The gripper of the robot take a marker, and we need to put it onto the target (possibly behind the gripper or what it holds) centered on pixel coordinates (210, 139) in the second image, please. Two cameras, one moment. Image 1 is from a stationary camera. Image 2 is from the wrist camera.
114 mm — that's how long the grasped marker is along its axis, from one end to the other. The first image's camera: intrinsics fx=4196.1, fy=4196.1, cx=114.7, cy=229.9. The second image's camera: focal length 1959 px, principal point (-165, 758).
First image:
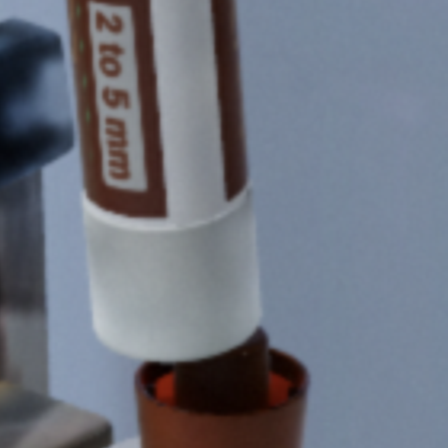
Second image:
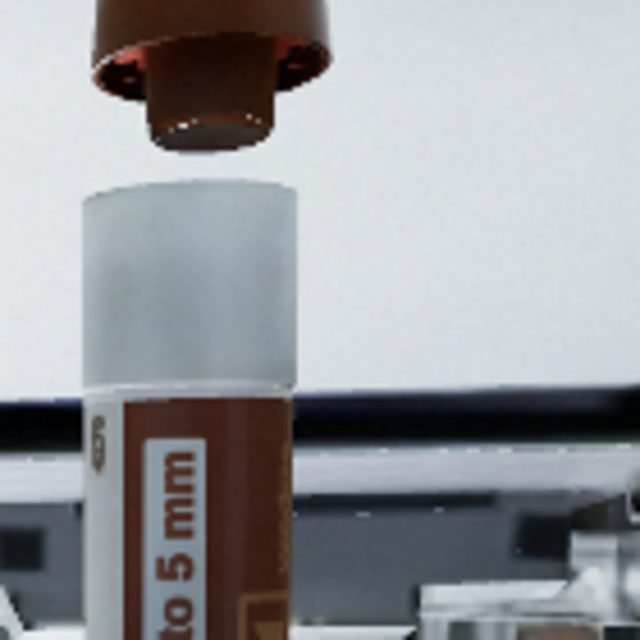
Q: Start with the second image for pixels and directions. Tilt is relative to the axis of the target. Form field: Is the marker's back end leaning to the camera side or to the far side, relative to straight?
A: The back end leans 5° to the far side.
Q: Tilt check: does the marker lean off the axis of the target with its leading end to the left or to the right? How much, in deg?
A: right, 1°
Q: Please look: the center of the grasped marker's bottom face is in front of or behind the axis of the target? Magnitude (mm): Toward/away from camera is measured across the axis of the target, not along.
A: behind, 6 mm
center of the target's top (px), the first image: (221, 332)
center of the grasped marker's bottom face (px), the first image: (177, 322)
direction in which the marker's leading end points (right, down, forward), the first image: [0.08, 0.88, 0.46]
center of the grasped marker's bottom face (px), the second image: (188, 196)
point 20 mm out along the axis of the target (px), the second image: (212, 391)
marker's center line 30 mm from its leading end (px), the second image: (186, 559)
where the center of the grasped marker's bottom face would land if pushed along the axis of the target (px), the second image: (188, 160)
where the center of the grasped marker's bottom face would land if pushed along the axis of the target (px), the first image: (178, 347)
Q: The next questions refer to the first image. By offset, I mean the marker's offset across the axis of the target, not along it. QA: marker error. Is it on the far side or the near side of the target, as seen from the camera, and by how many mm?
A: Near side, 4 mm
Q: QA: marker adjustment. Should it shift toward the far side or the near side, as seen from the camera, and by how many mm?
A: Far side, 4 mm
